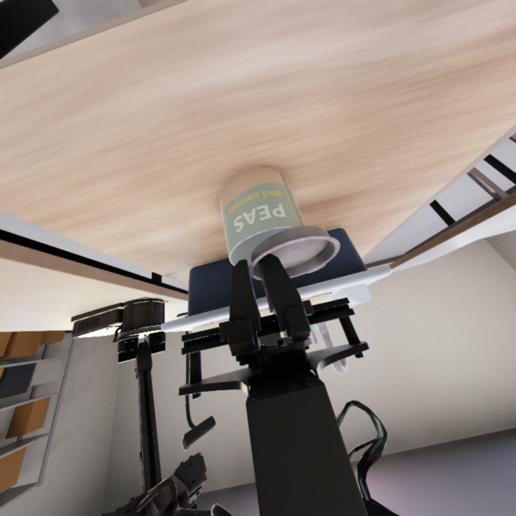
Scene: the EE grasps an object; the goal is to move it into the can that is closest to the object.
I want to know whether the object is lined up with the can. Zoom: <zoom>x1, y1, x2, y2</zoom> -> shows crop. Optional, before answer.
<zoom>180, 130, 410, 360</zoom>
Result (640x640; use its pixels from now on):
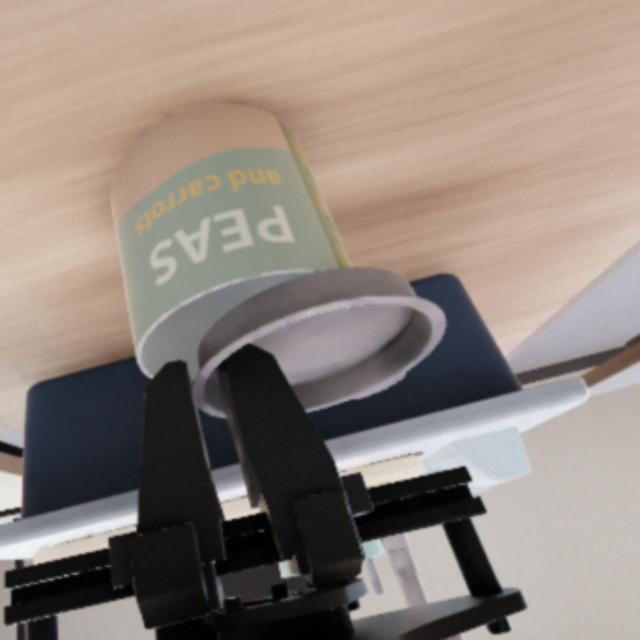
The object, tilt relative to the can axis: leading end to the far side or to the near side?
far side
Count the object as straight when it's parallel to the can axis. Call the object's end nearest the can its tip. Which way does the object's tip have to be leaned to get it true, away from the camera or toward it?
Toward
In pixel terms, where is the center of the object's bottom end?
[303, 338]
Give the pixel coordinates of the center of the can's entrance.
[252, 341]
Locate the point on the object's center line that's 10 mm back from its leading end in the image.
[315, 370]
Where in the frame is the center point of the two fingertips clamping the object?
[204, 379]
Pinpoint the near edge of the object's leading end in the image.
[292, 278]
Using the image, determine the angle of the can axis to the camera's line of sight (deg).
65
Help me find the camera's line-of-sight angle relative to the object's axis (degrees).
64
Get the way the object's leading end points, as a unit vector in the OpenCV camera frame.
[-0.21, -0.87, 0.45]
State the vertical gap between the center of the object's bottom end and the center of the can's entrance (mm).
2.3
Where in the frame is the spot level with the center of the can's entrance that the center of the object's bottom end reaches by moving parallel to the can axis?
[301, 331]
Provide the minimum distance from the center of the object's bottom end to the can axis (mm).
14.0
